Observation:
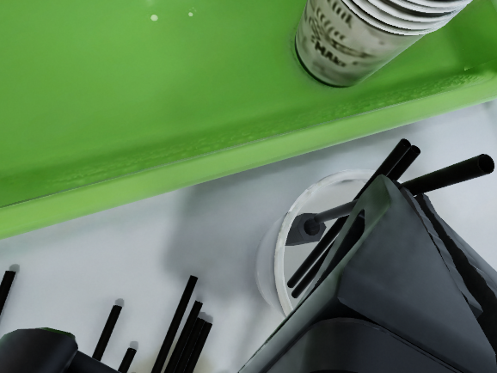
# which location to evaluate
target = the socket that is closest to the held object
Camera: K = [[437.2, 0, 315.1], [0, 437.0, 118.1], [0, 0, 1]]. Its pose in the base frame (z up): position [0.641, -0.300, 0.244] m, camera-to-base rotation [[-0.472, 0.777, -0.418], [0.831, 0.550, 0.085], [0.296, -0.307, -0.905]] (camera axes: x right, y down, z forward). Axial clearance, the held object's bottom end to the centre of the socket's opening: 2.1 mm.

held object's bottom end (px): (318, 218)
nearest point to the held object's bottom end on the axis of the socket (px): (313, 226)
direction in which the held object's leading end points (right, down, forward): [-0.29, 0.30, 0.91]
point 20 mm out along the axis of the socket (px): (326, 222)
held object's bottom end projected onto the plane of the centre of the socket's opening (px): (317, 218)
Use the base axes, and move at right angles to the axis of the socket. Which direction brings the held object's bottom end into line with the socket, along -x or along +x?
+x
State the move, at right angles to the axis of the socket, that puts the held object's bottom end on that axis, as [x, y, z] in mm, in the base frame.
[4.3, -0.4, 0.0]
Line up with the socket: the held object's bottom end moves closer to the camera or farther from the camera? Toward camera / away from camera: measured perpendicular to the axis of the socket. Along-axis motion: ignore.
closer
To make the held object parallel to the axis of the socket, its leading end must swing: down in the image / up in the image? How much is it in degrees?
0°
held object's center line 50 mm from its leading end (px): (362, 204)
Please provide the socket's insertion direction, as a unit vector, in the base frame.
[0.00, 0.00, -1.00]
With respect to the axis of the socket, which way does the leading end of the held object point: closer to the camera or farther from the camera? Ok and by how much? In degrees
0°
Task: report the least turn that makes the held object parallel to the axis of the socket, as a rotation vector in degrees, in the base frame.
[0, 0, 0]
